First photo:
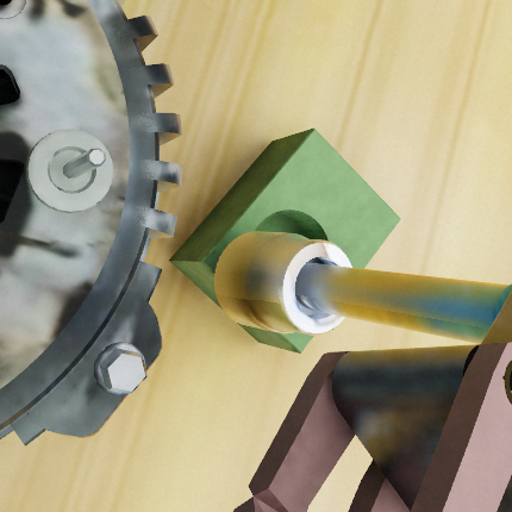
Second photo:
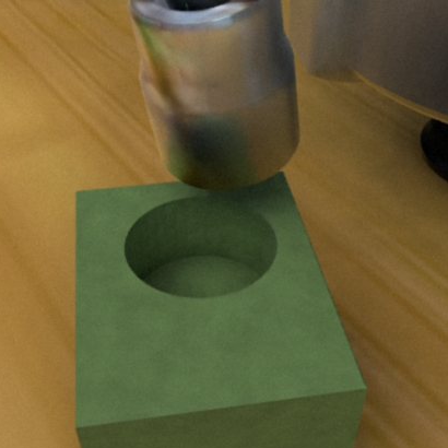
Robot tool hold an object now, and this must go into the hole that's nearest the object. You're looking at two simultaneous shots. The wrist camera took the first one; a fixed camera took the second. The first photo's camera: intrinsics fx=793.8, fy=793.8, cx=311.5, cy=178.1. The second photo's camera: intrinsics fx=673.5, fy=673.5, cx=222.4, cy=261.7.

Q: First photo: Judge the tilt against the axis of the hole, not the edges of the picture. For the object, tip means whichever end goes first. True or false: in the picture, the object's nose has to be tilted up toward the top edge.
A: False
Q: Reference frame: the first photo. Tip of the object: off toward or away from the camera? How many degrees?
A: Toward, 10°
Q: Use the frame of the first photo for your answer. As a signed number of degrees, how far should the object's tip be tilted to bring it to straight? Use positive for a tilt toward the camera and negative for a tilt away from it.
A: -10°
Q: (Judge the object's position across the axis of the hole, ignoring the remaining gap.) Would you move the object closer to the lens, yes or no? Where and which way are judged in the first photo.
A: No
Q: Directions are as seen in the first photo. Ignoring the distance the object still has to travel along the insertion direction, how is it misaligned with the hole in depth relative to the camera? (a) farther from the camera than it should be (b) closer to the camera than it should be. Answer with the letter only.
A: b
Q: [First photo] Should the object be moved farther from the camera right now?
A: Yes
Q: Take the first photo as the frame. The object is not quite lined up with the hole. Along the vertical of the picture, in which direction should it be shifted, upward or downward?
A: Upward
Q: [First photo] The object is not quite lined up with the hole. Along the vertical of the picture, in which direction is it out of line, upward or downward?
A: Downward
